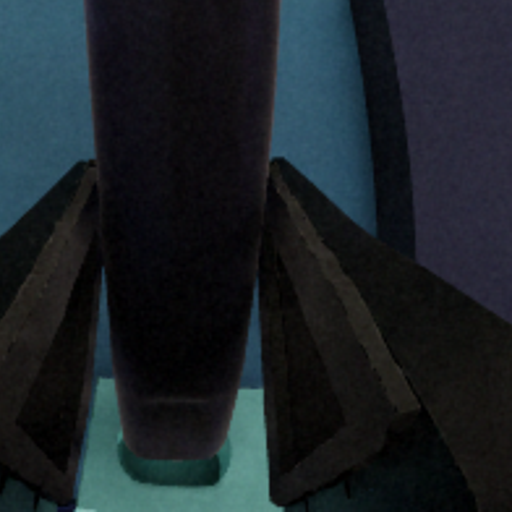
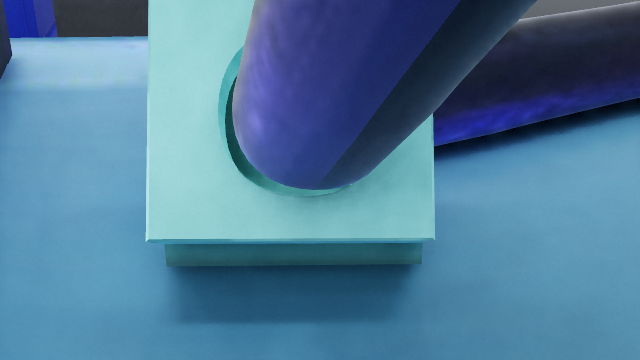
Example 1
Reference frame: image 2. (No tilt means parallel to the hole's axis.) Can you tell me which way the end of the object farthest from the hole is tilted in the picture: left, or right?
Right
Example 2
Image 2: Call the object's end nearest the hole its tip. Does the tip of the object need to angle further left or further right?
Further right
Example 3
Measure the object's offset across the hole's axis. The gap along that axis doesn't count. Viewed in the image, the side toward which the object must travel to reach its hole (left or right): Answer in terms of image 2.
Left
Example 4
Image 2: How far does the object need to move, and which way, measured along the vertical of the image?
2.4 mm toward the top
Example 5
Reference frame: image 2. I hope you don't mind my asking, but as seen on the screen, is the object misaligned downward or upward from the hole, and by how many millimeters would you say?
Downward, 2.4 mm
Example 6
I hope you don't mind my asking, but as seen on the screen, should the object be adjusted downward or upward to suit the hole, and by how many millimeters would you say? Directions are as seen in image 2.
Upward, 2.4 mm
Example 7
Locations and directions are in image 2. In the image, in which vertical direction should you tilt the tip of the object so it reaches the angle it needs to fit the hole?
Up
